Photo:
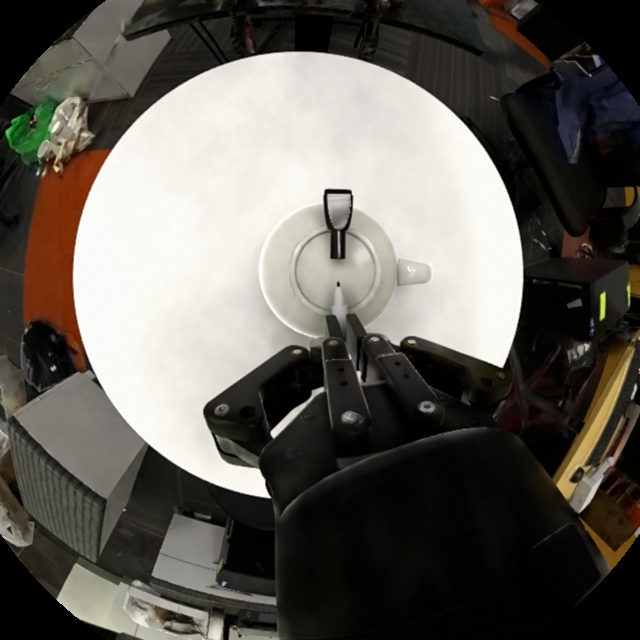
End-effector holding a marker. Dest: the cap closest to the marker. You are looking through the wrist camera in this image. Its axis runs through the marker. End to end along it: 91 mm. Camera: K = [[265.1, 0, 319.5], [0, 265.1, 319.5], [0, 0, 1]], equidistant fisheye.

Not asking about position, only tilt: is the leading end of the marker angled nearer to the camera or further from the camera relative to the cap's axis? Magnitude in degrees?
3.0° further
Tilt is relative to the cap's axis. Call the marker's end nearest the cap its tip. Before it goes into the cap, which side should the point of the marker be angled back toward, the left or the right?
It should be angled back toward the right.
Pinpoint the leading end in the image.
x=338, y=280
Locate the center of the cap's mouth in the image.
x=337, y=259
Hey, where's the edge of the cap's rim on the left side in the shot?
x=332, y=259
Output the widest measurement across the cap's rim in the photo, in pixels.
11
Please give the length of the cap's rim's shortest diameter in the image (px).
0
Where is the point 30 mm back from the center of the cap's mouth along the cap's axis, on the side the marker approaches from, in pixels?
x=337, y=304
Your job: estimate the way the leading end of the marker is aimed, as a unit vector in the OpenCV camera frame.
[-0.06, -0.99, -0.14]
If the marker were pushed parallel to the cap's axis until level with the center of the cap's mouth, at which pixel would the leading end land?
x=338, y=259
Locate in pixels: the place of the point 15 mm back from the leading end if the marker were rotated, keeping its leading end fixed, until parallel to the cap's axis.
x=337, y=303
